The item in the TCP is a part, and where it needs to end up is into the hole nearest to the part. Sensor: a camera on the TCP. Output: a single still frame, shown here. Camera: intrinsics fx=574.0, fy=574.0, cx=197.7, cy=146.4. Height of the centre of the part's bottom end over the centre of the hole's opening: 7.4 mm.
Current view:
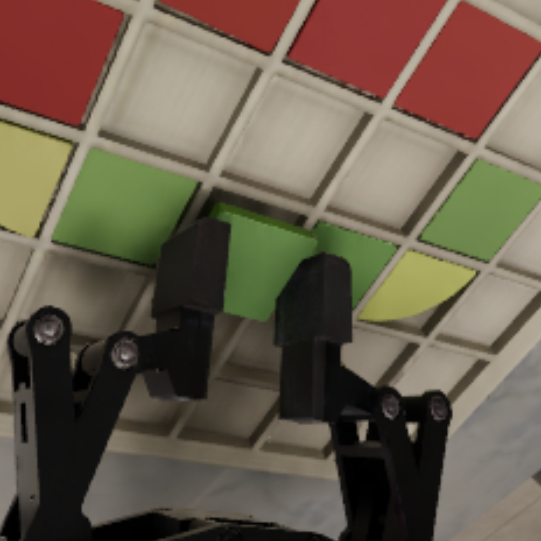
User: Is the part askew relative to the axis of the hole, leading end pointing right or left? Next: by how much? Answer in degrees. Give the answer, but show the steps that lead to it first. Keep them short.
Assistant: Leading end at (241, 260)
10 mm back along its center line: (252, 289)
If it were straight, that would be at (251, 290)
The difference has a component of 0.5 px right
At about 4.6 px/mm, that's 0.5 / 4.6 = 0.1 mm
Its tail end leans asin(0.1 / 10) = 1° that way, so its leading end points left
So: left, 1°
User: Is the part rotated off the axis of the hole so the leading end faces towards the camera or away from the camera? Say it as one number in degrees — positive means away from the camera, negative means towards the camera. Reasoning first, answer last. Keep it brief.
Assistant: If it were straight, the part would be seen about 43° from end-on
It's seen about 42° from end-on
Its tail end leans 43 - 42 = 1° towards the camera, so its leading end points away from the camera
So: 1
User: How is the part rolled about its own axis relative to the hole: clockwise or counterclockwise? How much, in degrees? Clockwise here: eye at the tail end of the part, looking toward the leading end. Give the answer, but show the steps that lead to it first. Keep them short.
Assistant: Across its leading end, its midline runs from (191, 246) to (287, 273)
Matched to the hole, that would run from (191, 246) to (287, 272)
So it's rolled about 0°
So: 0°
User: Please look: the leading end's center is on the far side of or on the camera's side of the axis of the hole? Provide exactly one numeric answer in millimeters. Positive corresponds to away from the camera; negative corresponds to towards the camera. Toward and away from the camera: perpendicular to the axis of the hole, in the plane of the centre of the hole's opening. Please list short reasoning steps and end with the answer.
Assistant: Leading end at (241, 260), hole at (237, 244)
Gap along the axis ≈ 7.4 mm
Pushed straight in, it lands at (234, 240)
Its miss has a component of 5.3 px towards the camera
Scale that way ≈ 3.15 px/mm
Offset = 5.3 / 3.15 = 1.7 mm
So: -1.7
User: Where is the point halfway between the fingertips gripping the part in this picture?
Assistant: (256, 258)
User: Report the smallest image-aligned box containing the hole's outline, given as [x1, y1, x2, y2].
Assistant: [165, 185, 309, 295]
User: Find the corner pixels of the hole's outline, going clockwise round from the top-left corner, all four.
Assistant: (213, 185), (309, 216), (258, 295), (165, 272)
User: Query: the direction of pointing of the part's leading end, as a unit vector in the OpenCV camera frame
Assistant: [-0.17, -0.47, 0.87]
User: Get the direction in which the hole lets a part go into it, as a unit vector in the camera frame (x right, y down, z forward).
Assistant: [-0.17, -0.48, 0.86]
